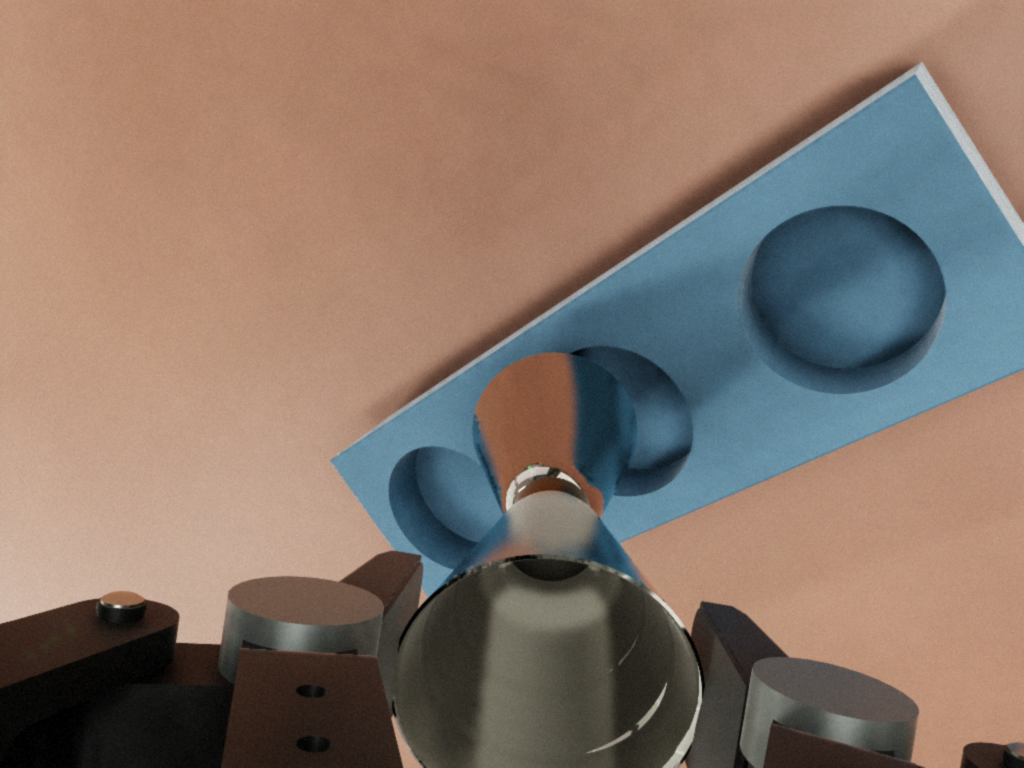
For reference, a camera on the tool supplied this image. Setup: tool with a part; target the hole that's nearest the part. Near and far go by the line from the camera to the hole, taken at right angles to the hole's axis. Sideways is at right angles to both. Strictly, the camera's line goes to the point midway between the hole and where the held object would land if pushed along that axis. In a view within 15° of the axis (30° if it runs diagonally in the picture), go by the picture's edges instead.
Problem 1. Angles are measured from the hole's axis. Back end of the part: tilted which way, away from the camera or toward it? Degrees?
Toward the camera, 19.1°
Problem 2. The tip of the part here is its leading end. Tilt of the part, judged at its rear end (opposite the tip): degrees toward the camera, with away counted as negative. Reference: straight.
19.1°
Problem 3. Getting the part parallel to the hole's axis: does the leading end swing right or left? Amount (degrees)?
right, 13.4°
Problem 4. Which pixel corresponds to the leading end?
(554, 431)
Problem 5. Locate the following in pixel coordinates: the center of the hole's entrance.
(611, 423)
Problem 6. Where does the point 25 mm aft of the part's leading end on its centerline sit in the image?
(553, 465)
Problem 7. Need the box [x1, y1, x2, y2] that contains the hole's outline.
[536, 346, 692, 496]
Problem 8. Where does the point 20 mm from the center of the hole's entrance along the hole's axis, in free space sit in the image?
(587, 453)
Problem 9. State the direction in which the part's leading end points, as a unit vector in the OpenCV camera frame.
[0.06, -0.28, 0.96]
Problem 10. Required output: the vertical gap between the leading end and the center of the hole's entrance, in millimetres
17.3 mm
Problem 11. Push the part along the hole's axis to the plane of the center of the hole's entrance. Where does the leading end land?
(577, 407)
